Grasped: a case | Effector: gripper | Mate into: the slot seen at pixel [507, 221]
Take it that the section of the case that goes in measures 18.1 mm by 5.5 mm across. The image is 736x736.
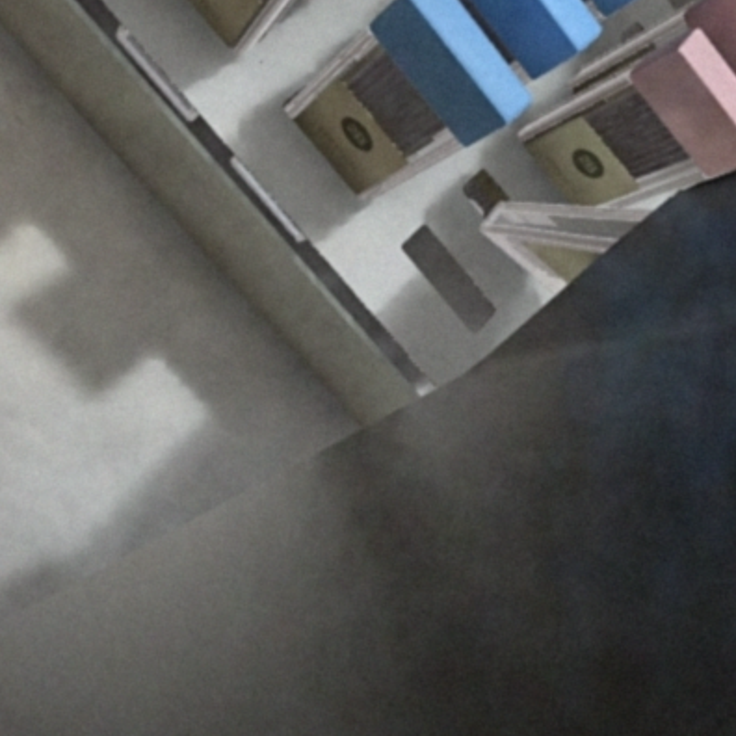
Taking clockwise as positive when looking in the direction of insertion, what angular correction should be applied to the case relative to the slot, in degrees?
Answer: 11°
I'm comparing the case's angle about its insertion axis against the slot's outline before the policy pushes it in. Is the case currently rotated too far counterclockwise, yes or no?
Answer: Yes.
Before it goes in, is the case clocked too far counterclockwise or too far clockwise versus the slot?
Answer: counterclockwise
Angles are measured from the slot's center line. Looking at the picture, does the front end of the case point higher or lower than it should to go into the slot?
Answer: higher
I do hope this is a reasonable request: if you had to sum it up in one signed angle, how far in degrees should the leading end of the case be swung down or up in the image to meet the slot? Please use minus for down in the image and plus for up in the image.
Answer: -9°
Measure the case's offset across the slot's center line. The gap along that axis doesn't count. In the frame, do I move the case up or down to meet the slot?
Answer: up
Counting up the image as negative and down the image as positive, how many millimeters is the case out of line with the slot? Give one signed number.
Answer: +5.7 mm
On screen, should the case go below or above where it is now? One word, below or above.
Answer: above
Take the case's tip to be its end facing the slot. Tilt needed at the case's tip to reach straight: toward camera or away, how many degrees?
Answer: Toward, 14°
